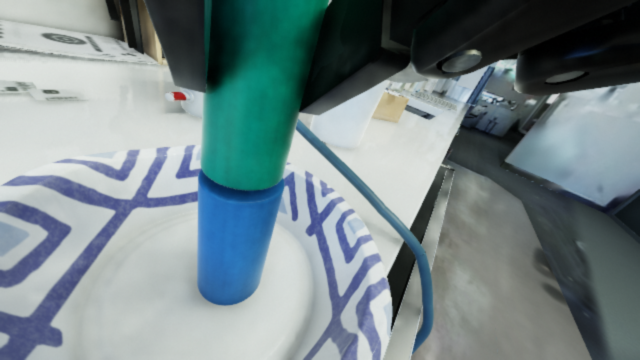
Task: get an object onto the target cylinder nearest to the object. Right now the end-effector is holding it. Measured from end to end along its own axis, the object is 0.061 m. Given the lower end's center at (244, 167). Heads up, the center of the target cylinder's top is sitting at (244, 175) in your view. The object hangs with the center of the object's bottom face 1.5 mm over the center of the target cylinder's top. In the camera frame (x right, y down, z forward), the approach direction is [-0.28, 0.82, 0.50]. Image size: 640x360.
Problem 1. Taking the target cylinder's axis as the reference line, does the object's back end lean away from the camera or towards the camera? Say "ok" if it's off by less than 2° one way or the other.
ok
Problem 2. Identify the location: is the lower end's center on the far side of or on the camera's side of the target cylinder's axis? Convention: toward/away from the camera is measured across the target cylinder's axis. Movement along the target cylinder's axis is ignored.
Far side
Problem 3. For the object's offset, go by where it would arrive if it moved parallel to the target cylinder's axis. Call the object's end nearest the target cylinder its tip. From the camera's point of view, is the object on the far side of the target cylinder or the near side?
The far side
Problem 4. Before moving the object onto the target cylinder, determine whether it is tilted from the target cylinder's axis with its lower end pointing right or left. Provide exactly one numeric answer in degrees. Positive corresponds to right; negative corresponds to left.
-1
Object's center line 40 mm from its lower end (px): (263, 44)
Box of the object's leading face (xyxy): [200, 148, 283, 192]
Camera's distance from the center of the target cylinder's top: 8.4 cm
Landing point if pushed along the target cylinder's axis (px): (243, 171)
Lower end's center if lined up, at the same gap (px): (245, 171)
